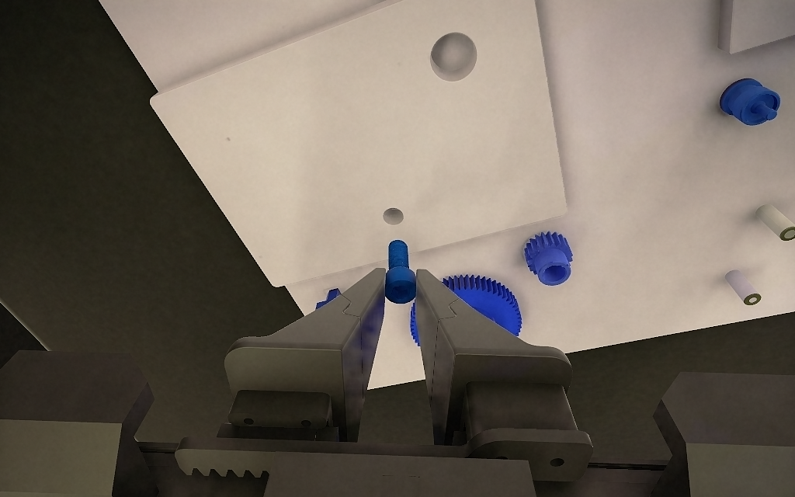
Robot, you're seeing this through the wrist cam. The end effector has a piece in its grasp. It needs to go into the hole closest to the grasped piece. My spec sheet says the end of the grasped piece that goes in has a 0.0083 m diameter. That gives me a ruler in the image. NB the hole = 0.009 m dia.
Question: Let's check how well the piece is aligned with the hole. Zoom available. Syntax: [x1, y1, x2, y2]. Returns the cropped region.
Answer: [340, 190, 460, 310]
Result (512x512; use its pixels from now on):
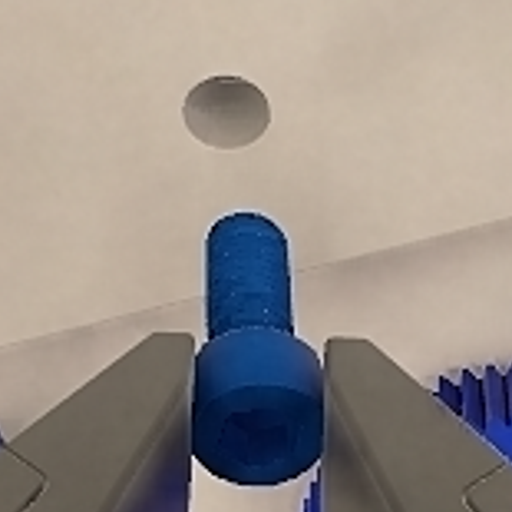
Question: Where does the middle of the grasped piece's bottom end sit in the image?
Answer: [246, 243]
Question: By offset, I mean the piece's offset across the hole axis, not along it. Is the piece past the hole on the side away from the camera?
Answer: Yes
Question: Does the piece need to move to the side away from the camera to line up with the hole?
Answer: No
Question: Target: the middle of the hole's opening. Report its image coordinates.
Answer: [226, 114]
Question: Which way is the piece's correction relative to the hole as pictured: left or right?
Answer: Left
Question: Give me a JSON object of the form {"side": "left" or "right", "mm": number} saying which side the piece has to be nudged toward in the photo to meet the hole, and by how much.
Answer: {"side": "left", "mm": 3.2}
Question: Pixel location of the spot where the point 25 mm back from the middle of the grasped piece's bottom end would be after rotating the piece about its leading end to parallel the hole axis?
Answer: [235, 412]
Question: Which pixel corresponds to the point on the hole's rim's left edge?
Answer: [183, 110]
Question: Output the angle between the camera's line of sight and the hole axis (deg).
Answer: 34 deg
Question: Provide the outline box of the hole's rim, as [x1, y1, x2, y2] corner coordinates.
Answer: [184, 77, 268, 149]
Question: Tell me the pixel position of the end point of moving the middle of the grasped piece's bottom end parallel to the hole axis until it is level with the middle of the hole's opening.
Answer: [254, 125]
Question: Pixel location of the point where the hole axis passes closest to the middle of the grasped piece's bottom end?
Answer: [215, 232]
